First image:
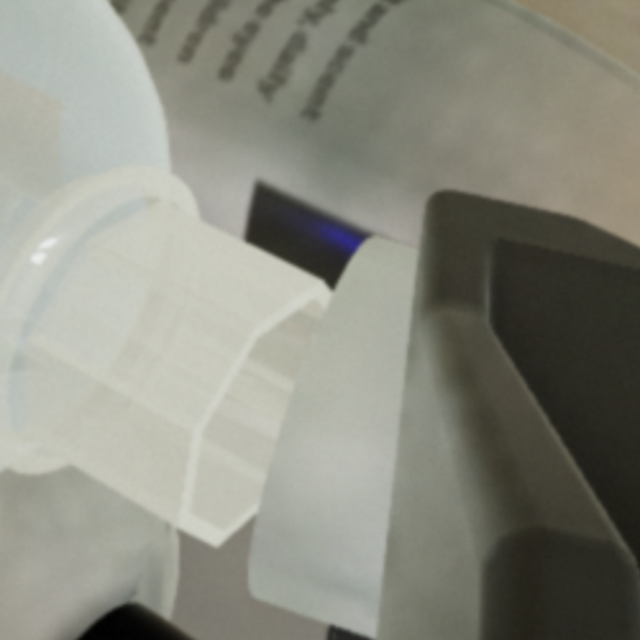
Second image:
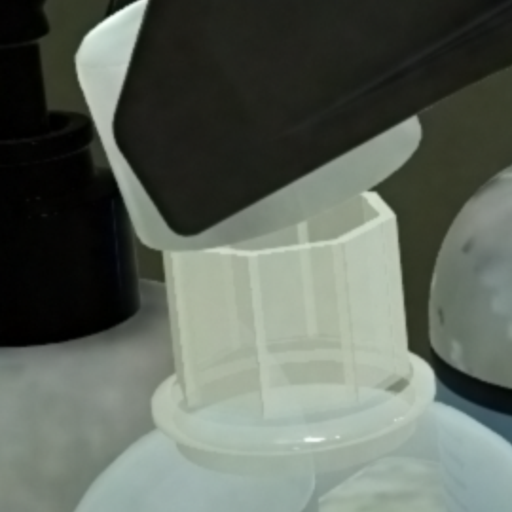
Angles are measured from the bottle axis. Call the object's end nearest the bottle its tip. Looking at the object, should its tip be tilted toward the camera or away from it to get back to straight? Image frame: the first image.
away
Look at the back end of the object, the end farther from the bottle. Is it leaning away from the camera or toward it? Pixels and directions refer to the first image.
Away
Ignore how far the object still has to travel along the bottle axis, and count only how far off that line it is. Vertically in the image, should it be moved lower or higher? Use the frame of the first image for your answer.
Lower
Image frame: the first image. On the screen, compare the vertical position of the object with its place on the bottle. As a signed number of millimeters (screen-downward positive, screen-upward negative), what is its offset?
-2 mm
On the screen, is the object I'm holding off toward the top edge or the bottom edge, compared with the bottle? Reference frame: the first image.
top
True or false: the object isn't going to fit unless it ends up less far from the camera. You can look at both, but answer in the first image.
False
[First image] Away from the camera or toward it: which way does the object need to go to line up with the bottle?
away
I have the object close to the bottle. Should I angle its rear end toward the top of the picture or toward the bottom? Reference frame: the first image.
Bottom
